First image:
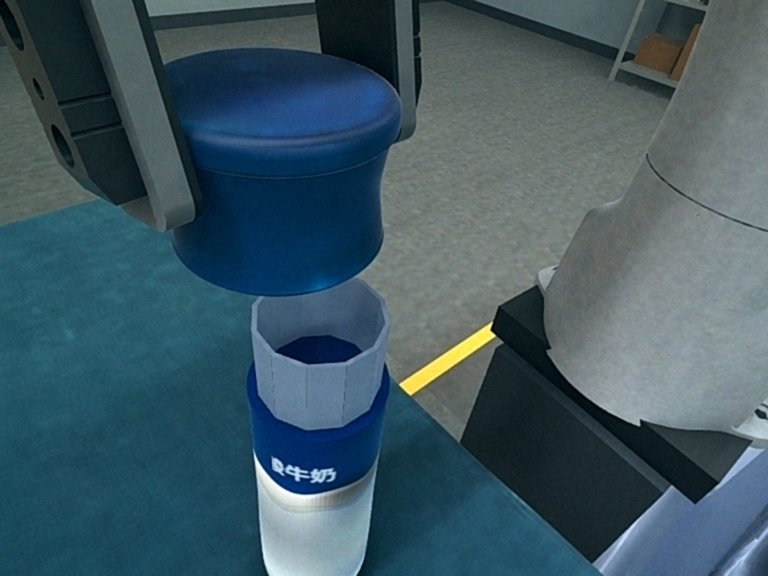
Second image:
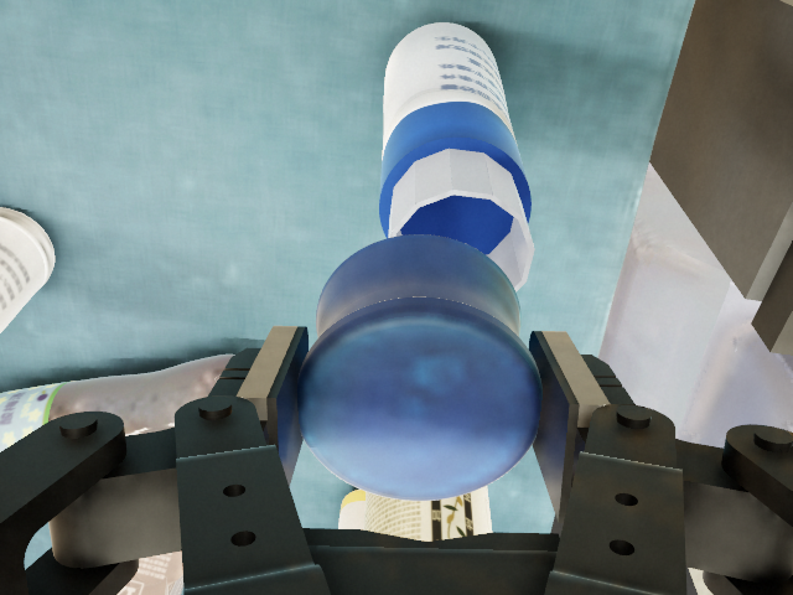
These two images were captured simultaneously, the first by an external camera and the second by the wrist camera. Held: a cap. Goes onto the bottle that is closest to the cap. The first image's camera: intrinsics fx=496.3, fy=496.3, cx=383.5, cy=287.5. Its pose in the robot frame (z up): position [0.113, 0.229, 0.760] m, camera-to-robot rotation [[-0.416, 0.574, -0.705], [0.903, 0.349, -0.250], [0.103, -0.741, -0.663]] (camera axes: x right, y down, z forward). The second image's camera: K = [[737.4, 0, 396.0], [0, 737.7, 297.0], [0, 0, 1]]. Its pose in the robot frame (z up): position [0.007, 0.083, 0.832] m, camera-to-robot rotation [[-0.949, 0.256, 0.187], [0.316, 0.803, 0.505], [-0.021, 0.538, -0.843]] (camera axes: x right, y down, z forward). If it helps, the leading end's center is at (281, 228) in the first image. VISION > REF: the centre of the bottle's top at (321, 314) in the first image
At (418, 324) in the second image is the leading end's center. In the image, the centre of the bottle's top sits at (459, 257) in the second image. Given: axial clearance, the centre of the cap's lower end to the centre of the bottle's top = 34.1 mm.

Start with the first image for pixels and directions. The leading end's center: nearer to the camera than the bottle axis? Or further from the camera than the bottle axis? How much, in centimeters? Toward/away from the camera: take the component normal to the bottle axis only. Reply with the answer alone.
0.6 cm nearer

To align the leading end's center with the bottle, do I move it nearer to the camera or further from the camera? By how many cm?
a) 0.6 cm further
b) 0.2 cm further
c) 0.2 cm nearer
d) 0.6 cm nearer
a

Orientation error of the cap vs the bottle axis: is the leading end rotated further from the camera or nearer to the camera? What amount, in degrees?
0.4 degrees nearer

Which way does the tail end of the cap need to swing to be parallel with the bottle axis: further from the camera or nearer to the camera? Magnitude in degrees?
0.4 degrees nearer
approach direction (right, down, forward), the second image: [0.02, -0.54, 0.84]

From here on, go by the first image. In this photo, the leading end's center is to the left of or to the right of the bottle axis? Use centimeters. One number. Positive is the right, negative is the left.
-1.0
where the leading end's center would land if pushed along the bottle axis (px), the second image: (417, 251)
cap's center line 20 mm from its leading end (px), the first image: (277, 146)
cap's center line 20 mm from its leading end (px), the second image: (418, 378)
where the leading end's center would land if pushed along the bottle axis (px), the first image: (285, 330)
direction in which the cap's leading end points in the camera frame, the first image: [-0.10, 0.75, 0.66]
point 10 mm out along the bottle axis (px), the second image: (461, 276)
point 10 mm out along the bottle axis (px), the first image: (321, 288)

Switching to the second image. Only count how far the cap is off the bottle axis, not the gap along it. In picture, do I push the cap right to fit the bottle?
Yes

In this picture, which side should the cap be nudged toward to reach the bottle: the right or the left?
It should be nudged toward the right.
